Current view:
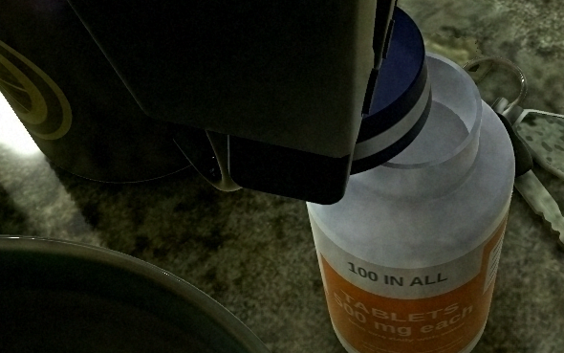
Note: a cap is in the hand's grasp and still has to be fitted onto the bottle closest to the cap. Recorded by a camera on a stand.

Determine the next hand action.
Swing the cap's tail end 3.5 deg right and 6.6 deg to the near side, pivoting on its lower end. Move the cap 15.2 mm right and 1.6 mm to the far side. Then slide it straight on.
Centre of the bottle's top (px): (407, 106)
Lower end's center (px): (334, 103)
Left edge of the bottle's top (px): (332, 111)
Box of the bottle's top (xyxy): [333, 49, 482, 169]
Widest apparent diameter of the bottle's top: 150 px
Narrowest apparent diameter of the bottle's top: 119 px
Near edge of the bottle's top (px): (413, 169)
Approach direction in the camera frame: [0.01, 0.53, 0.85]
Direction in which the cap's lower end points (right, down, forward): [0.08, 0.62, 0.78]
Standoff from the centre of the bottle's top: 4.9 mm
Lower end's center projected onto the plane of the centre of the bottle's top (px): (336, 117)
